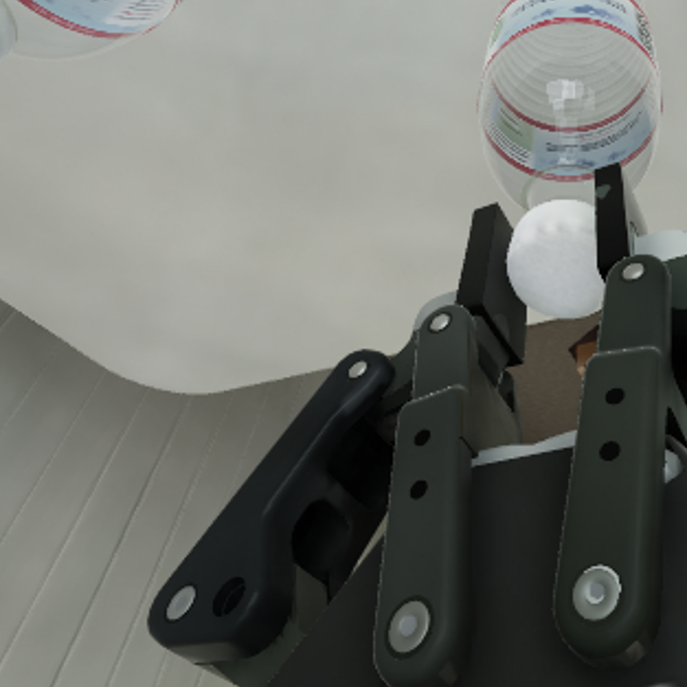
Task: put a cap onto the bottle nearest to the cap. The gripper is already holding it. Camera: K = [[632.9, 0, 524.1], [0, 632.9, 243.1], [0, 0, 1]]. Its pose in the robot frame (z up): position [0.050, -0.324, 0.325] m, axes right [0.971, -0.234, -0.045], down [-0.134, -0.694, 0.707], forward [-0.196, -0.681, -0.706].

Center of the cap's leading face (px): (567, 250)
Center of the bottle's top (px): (567, 224)
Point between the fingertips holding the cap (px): (563, 217)
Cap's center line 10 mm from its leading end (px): (563, 270)
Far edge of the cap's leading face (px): (565, 298)
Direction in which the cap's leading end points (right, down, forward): [0.14, -0.46, 0.88]
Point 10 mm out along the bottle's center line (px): (567, 249)
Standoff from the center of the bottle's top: 19.3 mm
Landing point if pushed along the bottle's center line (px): (567, 200)

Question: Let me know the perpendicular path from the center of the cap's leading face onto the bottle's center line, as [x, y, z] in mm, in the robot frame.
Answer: [-1.6, -9.1, 0.0]

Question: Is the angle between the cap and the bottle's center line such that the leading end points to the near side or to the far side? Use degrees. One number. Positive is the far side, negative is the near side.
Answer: +18

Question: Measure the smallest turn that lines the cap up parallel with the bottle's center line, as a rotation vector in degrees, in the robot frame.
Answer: [18, 2, 0]

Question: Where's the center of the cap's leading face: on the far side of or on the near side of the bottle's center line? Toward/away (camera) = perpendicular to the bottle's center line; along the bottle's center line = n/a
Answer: Near side

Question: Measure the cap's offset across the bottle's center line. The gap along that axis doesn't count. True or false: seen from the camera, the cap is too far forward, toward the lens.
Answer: True

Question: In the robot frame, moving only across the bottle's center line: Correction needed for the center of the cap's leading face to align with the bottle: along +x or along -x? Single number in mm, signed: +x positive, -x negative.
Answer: -1.6

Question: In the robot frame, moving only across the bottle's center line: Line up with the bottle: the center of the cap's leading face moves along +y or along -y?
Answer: -y

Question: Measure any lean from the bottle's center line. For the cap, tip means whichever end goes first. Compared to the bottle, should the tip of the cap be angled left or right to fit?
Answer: Left.

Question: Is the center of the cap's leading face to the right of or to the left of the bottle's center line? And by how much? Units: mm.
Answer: 0.1 mm left
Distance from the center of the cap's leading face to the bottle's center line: 9.2 mm
